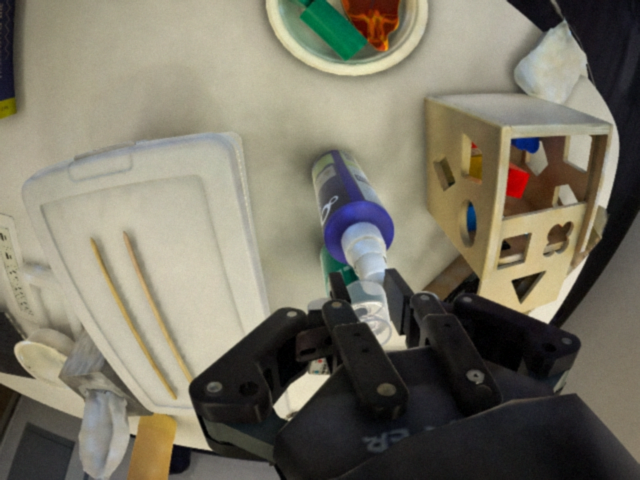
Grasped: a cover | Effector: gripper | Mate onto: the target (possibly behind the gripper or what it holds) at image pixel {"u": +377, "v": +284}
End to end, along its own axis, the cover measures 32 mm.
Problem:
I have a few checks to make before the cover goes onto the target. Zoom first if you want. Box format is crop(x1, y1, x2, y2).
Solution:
crop(310, 260, 410, 360)
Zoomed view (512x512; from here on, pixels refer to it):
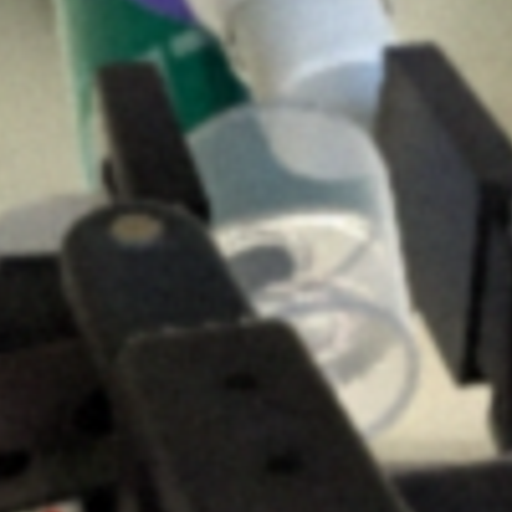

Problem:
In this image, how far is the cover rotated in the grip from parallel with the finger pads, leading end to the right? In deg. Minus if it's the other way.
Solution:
2

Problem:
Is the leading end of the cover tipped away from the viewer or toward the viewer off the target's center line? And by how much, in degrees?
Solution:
Away, 11 degrees

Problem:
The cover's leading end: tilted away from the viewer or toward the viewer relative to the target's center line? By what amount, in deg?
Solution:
Away, 11 degrees

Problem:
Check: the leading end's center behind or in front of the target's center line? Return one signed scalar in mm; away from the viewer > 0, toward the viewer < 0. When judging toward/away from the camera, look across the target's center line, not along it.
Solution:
2

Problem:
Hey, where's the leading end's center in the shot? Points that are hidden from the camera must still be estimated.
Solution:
[270, 202]

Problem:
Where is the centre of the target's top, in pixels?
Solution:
[346, 124]

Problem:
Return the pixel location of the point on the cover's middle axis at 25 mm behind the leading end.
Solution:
[310, 342]

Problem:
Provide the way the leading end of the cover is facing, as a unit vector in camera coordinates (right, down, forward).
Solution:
[-0.03, -0.37, 0.93]

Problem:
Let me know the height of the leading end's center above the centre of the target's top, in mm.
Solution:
6 mm

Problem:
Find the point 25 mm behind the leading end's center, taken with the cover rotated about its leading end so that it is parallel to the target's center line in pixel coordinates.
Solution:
[318, 374]

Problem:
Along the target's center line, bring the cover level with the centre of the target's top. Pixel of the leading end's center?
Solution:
[259, 164]
